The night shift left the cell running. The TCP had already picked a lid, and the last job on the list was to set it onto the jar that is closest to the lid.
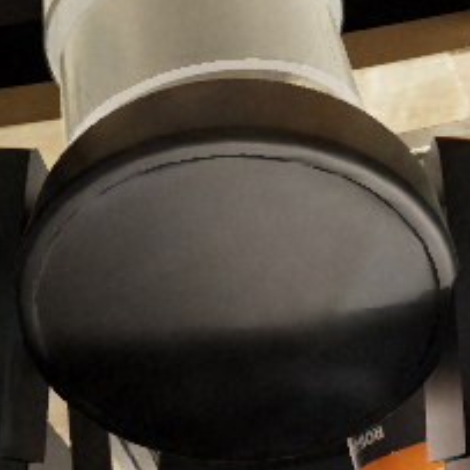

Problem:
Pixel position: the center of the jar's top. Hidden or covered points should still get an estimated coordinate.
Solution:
(218, 157)
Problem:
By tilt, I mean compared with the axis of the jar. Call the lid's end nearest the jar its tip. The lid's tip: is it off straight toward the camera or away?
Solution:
Away, by 27°.
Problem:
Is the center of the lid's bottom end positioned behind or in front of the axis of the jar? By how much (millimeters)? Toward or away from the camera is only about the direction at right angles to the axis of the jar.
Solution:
in front, 1 mm
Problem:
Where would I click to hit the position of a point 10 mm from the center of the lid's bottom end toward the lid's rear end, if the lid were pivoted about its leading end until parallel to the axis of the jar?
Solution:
(250, 335)
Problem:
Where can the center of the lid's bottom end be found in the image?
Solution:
(236, 262)
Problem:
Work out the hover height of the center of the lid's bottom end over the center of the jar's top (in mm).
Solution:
16 mm
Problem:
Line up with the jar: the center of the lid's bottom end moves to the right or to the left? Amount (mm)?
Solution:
0 mm
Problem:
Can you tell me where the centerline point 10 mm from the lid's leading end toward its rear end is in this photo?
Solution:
(236, 315)
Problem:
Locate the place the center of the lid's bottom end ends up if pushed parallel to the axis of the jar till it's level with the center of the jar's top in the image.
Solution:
(216, 155)
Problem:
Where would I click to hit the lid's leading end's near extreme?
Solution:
(216, 77)
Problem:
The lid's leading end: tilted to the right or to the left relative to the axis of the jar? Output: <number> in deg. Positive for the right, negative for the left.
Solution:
7
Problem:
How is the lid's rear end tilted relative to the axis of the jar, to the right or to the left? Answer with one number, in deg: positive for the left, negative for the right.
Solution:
7
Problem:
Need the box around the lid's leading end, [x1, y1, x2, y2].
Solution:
[31, 76, 442, 400]
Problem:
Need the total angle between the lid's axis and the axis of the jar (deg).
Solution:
28°
